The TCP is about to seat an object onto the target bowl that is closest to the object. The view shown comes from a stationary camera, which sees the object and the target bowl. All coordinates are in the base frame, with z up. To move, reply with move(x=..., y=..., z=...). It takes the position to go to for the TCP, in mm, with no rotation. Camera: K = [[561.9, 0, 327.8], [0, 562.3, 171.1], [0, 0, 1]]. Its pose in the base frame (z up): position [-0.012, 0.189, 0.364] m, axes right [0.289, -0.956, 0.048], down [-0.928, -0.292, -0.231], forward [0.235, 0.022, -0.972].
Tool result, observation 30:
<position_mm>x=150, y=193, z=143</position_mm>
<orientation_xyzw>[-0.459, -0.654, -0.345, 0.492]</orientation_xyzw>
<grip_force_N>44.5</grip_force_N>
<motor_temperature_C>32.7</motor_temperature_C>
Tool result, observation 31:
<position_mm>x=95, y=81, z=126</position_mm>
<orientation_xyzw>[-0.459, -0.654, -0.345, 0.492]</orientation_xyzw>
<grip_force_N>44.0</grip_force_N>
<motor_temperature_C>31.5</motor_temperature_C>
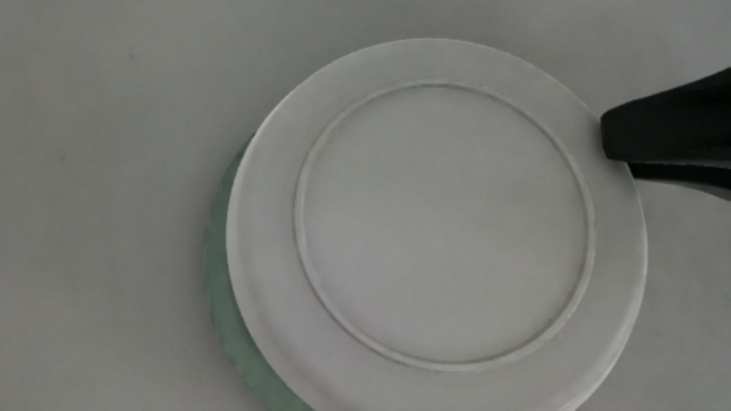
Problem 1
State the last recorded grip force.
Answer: 44.0 N
